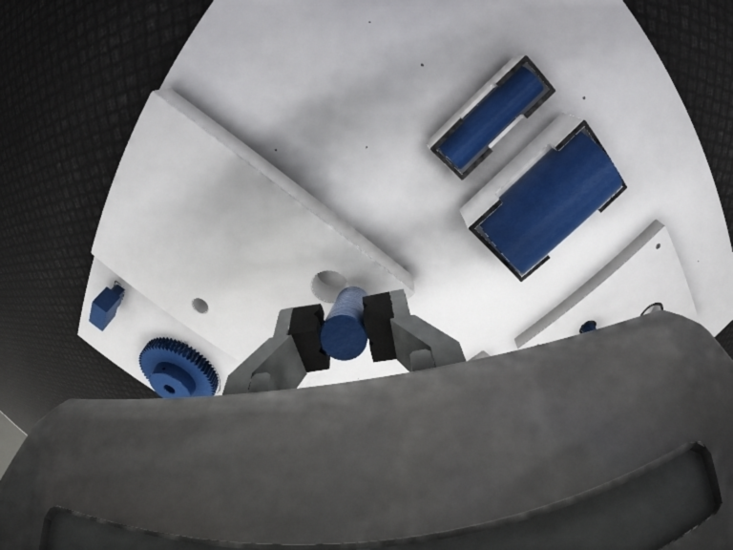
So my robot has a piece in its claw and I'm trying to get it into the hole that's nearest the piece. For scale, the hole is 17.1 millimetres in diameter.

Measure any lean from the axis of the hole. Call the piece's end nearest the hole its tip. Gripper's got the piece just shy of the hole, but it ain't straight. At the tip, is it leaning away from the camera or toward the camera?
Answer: Away

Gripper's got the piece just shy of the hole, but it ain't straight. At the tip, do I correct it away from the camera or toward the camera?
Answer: Toward

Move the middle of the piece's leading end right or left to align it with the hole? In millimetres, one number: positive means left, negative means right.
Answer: 11.8

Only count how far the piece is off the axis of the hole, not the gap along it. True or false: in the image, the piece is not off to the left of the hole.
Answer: True

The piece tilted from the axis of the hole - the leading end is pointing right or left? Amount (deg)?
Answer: right, 3°

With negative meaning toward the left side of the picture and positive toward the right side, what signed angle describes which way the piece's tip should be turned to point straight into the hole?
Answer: -3°

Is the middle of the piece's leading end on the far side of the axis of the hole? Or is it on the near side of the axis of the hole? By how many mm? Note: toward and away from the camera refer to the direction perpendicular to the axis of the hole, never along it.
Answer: far side, 1.1 mm

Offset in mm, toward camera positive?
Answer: -1.1 mm
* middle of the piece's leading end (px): (353, 303)
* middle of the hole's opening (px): (329, 287)
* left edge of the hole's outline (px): (311, 283)
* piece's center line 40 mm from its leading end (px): (345, 330)
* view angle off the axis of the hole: 35°
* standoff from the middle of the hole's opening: 6.9 mm
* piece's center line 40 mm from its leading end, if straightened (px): (344, 368)
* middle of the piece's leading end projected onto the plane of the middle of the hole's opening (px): (354, 294)
